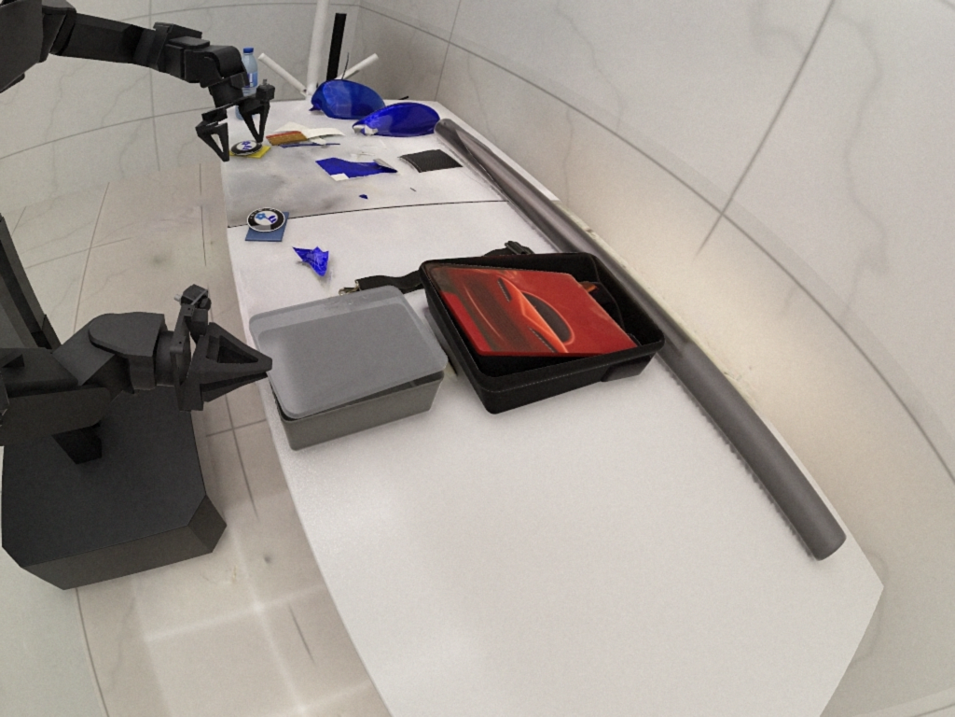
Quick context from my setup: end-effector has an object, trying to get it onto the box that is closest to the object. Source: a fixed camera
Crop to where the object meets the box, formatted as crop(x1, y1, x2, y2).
crop(230, 230, 540, 540)
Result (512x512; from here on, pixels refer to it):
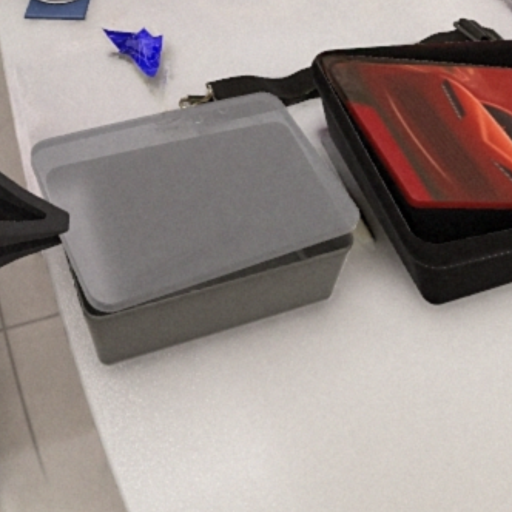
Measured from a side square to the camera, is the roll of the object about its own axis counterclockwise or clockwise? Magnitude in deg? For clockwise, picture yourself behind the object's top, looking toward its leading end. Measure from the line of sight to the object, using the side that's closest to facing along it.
33.7° counterclockwise
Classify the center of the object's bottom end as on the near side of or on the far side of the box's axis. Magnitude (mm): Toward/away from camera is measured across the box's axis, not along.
1.4 mm to the near side
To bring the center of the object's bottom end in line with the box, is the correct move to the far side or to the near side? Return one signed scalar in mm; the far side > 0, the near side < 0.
+1.4
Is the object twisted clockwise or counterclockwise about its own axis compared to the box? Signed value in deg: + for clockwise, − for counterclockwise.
-6.5
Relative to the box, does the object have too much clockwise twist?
No.
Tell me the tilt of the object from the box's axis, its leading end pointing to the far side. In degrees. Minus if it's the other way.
+1.1
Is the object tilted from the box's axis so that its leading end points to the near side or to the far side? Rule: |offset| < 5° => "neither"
neither
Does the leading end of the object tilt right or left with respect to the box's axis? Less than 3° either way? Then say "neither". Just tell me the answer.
Left
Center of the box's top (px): (195, 207)
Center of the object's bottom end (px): (194, 189)
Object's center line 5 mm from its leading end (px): (195, 185)
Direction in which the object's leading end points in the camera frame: [-0.34, 0.63, 0.70]
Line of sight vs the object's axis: 41.8°
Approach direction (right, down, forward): [-0.25, 0.65, 0.72]
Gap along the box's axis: 20.0 mm
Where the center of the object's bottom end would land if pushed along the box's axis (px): (193, 208)
